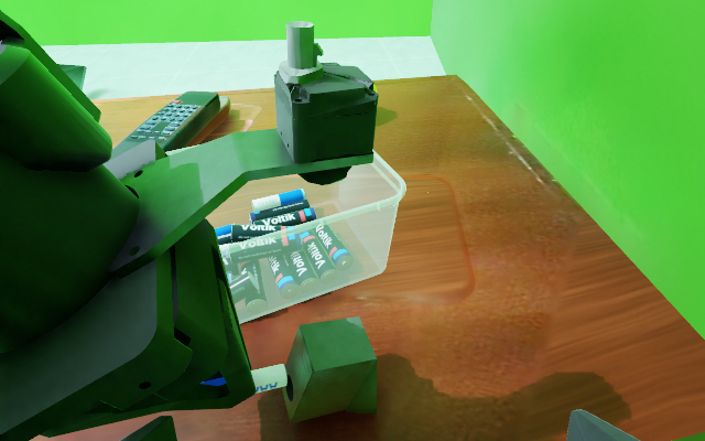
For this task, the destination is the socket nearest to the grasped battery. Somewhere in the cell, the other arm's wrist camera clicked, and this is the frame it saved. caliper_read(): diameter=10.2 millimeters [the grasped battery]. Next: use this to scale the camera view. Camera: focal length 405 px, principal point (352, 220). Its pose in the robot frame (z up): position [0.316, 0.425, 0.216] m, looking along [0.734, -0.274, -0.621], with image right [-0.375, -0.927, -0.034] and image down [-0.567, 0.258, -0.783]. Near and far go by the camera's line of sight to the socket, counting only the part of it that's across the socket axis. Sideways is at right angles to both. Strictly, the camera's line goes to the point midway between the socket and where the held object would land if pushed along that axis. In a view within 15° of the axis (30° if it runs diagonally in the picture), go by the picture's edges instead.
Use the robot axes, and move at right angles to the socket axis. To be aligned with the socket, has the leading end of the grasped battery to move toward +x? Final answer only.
no

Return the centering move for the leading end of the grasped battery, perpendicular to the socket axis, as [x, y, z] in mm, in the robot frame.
[-1.8, 2.6, -8.8]

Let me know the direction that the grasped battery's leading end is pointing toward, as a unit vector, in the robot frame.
[-0.01, -0.98, -0.20]

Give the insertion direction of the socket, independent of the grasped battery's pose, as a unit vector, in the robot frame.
[0.00, -0.96, -0.29]

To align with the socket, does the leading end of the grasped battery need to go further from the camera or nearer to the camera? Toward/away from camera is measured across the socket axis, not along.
further

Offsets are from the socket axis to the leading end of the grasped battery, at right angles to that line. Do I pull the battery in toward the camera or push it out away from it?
Push it out away from the camera, 6.7 mm.

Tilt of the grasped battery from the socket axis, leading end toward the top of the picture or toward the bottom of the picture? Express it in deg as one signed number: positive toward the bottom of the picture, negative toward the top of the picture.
-2

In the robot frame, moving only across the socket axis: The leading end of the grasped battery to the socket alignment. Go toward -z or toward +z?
-z

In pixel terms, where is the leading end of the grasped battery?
(285, 374)

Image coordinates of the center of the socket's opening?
(289, 387)

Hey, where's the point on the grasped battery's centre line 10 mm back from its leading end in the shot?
(264, 379)

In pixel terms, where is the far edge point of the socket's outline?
(286, 388)

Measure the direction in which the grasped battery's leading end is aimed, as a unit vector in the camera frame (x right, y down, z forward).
[0.92, -0.09, 0.38]

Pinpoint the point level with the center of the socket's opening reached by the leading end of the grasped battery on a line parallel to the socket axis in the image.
(291, 373)

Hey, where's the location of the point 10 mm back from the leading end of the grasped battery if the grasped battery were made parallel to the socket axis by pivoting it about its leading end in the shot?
(264, 378)

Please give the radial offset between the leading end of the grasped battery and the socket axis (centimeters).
0.93 cm
